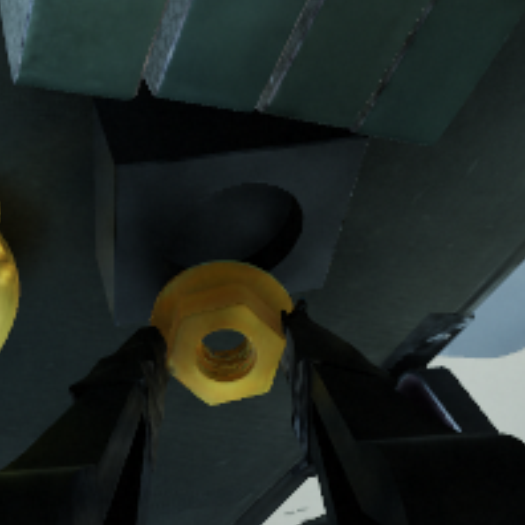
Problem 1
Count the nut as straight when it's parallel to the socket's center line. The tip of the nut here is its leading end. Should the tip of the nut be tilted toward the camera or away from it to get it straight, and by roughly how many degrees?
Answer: Toward the camera, 26°

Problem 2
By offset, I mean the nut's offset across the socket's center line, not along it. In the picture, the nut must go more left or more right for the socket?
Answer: More right

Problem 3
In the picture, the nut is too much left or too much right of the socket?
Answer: Too much left

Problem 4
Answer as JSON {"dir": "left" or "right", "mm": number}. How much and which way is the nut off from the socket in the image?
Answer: {"dir": "left", "mm": 10.5}

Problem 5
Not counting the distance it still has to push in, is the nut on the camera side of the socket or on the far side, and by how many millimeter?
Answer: On the far side, 9.3 mm.

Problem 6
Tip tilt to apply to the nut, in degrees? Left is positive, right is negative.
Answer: +8°

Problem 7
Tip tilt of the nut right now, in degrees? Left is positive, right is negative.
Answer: -8°

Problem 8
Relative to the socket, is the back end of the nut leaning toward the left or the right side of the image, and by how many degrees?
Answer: Toward the left side, 8 degrees
